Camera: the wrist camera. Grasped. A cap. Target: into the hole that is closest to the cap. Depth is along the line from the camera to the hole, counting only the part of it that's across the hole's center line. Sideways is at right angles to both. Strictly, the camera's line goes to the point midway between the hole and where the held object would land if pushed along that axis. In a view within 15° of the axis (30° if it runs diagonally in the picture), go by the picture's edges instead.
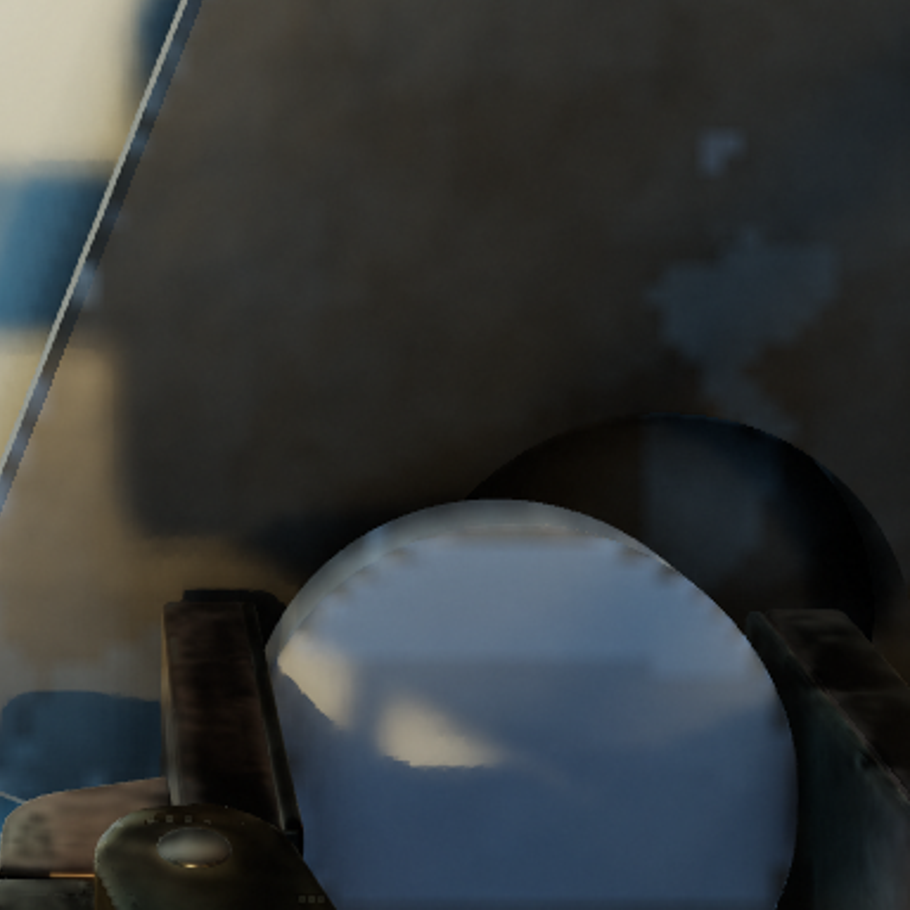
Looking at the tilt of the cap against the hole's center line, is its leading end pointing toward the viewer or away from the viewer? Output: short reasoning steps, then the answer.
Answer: If it were straight, the cap would be seen about 23° from end-on
It's seen about 14° from end-on
Its rear end leans 23 - 14 = 9° toward the viewer, so its leading end points away from the viewer
Answer: Away
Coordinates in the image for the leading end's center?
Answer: (496, 746)
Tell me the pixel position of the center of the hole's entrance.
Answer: (653, 660)
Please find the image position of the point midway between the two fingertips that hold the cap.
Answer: (487, 718)
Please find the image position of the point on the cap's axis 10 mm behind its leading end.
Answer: (509, 776)
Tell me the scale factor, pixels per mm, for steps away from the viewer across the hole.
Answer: 11.9
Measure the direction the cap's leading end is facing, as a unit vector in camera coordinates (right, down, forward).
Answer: [0.13, -0.04, 0.99]
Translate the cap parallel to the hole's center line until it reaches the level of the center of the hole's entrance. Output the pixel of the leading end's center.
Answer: (488, 728)
